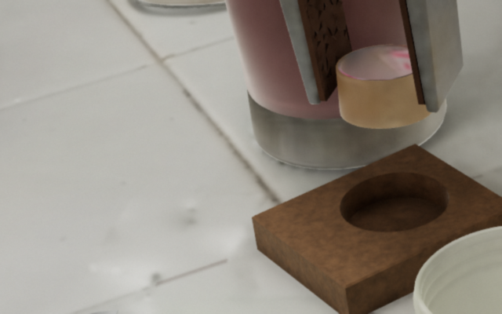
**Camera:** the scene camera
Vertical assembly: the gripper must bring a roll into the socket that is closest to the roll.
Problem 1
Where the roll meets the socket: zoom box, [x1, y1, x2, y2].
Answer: [222, 10, 502, 290]
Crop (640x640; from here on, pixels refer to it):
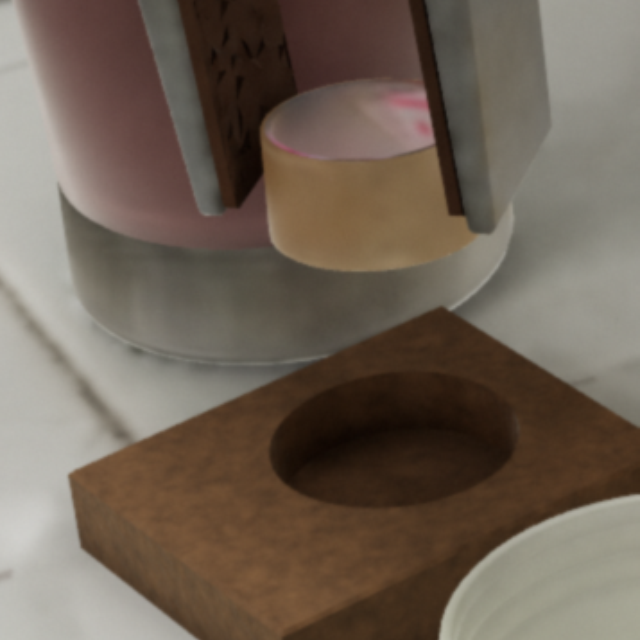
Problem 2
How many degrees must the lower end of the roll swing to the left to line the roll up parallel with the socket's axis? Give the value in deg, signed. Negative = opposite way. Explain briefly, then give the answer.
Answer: Lower end at (381, 223)
10 mm back along its center line: (374, 159)
If it were straight, that would be at (373, 161)
The difference has a component of 1.5 px to the right
At about 7.09 px/mm, that's 1.5 / 7.09 = 0.2 mm
Its tail end leans asin(0.2 / 10) = 1° that way, so its lower end points to the left
Answer: -1
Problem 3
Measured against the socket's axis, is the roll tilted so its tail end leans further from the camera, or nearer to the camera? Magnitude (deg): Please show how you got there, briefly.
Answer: Lower end at (381, 223)
10 mm back along its center line: (374, 159)
If it were straight, that would be at (373, 161)
The difference has a component of 2.3 px further from the camera
At about 3.31 px/mm, that's 2.3 / 3.31 = 0.7 mm
Its tail end leans asin(0.7 / 10) = 4° that way, so its lower end points nearer to the camera
Answer: further, 4 degrees
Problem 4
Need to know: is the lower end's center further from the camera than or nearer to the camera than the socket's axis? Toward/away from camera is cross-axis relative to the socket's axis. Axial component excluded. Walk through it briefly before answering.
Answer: Lower end at (381, 223), socket at (396, 437)
Gap along the axis ≈ 33.4 mm
Pushed straight in, it lands at (407, 422)
Its miss has a component of 13.8 px further from the camera
Scale that way ≈ 3.58 px/mm
Offset = 13.8 / 3.58 = 3.9 mm
Answer: further
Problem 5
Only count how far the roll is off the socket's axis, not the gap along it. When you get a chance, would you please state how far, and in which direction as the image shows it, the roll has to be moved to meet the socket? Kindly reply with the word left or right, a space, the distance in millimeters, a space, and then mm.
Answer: left 2.0 mm
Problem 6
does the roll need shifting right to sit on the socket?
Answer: no
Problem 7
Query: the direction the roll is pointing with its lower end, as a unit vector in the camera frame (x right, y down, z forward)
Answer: [0.13, 0.89, 0.43]
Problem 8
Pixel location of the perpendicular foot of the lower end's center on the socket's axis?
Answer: (369, 238)
